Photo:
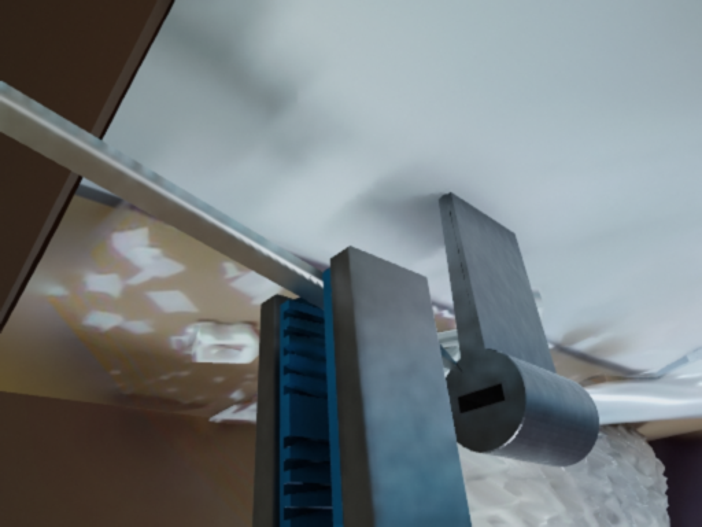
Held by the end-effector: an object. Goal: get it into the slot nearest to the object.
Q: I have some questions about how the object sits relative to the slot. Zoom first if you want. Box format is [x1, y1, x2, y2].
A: [420, 270, 580, 430]
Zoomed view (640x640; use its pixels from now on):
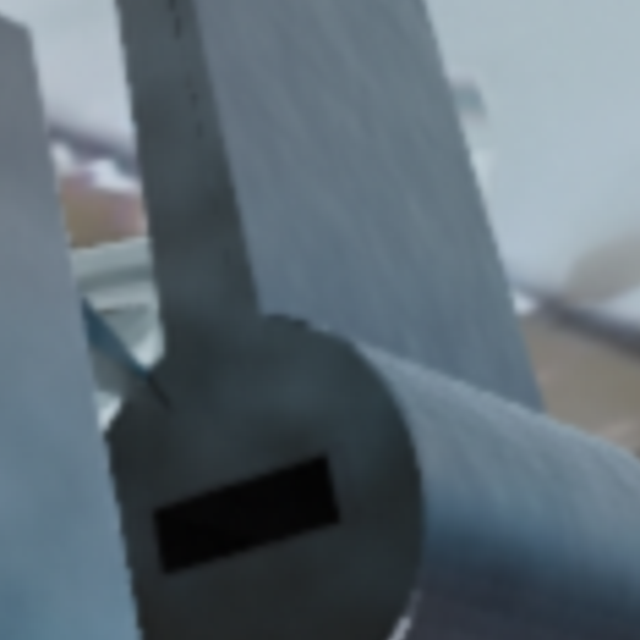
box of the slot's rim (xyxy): [152, 453, 340, 575]

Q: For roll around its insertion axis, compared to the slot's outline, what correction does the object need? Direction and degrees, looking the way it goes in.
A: Counterclockwise 18.9°

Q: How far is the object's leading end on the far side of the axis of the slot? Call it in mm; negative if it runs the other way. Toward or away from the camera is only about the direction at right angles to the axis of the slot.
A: -6
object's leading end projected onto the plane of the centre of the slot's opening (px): [332, 467]

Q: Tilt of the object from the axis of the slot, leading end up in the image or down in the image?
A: down
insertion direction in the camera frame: [0.73, 0.32, 0.60]
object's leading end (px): [174, 415]
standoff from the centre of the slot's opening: 18 mm
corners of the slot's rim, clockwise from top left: [152, 510], [326, 453], [340, 522], [162, 575]
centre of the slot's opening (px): [243, 516]
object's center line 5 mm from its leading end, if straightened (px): [126, 398]

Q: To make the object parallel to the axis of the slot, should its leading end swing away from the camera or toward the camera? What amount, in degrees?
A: away, 6.9 deg
